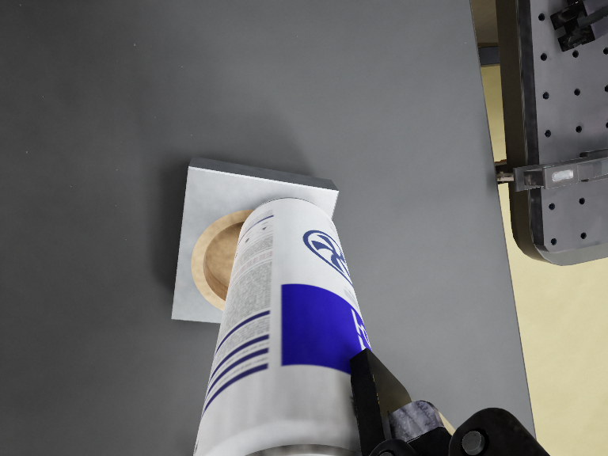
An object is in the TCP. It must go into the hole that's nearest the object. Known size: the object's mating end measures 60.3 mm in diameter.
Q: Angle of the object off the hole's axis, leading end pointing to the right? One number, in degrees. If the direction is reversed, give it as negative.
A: 5

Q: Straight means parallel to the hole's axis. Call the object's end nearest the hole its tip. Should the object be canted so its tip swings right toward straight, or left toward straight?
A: Left

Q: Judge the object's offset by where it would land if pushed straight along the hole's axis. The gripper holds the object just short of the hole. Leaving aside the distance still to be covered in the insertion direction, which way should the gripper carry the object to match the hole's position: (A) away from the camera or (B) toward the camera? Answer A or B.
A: A

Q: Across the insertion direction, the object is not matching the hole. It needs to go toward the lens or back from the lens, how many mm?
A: Back from the lens, 19.6 mm.

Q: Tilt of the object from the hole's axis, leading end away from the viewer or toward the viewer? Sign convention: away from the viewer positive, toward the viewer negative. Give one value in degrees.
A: 0

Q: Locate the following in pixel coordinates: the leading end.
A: (288, 240)

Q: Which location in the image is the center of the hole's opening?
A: (253, 266)

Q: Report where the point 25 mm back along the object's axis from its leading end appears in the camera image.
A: (289, 260)

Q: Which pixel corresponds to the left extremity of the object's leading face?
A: (241, 246)

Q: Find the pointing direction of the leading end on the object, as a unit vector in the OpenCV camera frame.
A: [-0.05, -0.41, 0.91]

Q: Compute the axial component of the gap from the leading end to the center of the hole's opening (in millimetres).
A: 11.2 mm

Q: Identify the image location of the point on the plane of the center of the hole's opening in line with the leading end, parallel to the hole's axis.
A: (286, 233)
